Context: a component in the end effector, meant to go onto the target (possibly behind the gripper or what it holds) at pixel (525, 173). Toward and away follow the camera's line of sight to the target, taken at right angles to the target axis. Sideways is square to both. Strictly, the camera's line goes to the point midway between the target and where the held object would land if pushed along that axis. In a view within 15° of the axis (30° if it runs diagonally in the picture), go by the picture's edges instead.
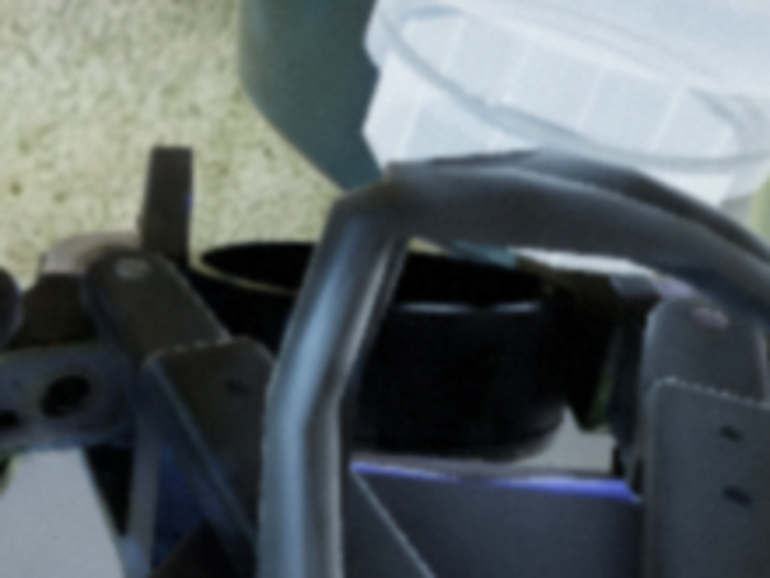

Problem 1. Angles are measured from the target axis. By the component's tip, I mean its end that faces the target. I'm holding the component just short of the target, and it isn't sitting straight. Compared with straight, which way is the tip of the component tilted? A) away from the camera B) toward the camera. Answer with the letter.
A

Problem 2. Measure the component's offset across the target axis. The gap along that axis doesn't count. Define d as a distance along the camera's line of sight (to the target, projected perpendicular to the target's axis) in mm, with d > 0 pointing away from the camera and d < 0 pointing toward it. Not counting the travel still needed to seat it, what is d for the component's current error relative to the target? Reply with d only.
-15.7

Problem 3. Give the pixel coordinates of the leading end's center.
(371, 270)

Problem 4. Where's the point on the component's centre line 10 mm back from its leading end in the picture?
(367, 338)

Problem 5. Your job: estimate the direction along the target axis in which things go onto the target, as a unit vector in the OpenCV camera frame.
[0.20, -0.87, -0.46]

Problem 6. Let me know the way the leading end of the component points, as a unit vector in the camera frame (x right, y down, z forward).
[0.06, -1.00, -0.02]

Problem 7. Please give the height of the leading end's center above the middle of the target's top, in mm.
15.9

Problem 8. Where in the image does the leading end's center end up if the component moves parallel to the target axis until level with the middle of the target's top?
(404, 178)
